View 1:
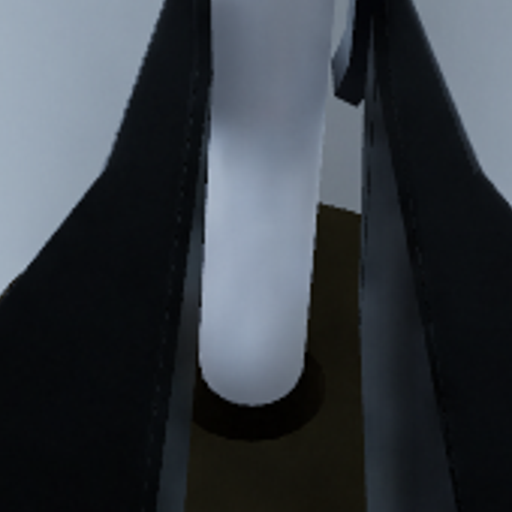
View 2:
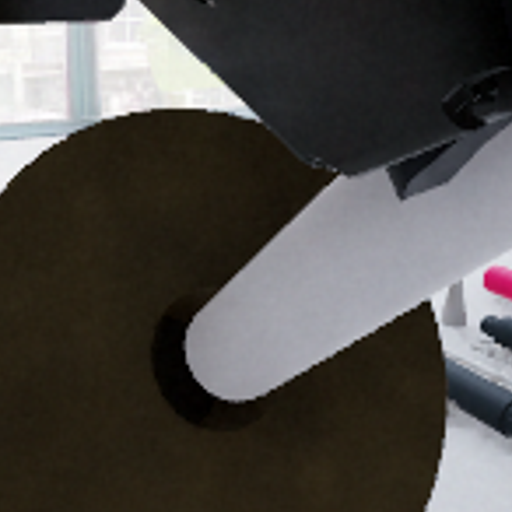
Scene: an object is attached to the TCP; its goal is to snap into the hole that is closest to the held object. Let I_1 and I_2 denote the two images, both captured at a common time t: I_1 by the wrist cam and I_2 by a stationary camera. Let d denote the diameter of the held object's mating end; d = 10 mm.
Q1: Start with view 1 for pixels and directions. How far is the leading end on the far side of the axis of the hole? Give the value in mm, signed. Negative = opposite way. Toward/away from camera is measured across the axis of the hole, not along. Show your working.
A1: View 1: leading end at [251, 363], hole at [249, 384]
View 2: leading end at [231, 351], hole at [220, 357]
Let g be the gap along the axis, d the offset away from view 1's camera, and s the offset to the right in view 1
s ≈ 0.1 mm
In view 1 it looks 2.0 mm out along the axis: 0.69 g + 0.73 d = 2.0
In view 2 it looks -0.2 mm across the axis (down is positive): 0.99 d - 0.15 s = -0.2
Solving: g = 3.1 mm, d = -0.2 mm
Answer: -0.2
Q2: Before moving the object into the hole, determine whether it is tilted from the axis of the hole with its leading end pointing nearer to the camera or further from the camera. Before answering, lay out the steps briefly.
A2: Leading end at [251, 363]
30 mm back along its center line: [264, 163]
If it were straight, that would be at [262, 126]
The difference has a component of 33.9 px nearer to the camera
At about 7.48 px/mm, that's 33.9 / 7.48 = 4.5 mm
Its rear end leans asin(4.5 / 30) = 9° that way, so its leading end points further from the camera
Answer: further
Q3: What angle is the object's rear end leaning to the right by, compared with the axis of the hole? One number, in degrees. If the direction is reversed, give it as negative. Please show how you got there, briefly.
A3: Leading end at [251, 363]
30 mm back along its center line: [264, 163]
If it were straight, that would be at [262, 126]
The difference has a component of 3.5 px to the right
At about 11.4 px/mm, that's 3.5 / 11.4 = 0.3 mm
Its rear end leans asin(0.3 / 30) = 1° that way, so its leading end points to the left
Answer: 1
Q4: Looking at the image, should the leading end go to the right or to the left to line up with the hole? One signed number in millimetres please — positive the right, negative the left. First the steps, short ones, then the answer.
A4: Leading end at [251, 363], hole at [249, 384]
Gap along the axis ≈ 3.1 mm
Pushed straight in, it lands at [250, 385]
Its miss has a component of 0.9 px to the right
Scale that way ≈ 10.32 px/mm
Offset = 0.9 / 10.32 = 0.1 mm
Answer: -0.1
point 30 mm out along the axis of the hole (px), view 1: [260, 151]
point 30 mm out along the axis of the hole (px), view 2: [395, 301]
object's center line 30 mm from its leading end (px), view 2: [398, 224]
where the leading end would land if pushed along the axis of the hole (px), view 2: [219, 355]
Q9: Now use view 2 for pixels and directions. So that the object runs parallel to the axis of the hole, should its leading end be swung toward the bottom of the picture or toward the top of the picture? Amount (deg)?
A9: up, 9 deg
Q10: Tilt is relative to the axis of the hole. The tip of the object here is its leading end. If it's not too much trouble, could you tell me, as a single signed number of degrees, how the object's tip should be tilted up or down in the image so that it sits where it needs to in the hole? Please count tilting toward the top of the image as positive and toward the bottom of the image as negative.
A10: +9°
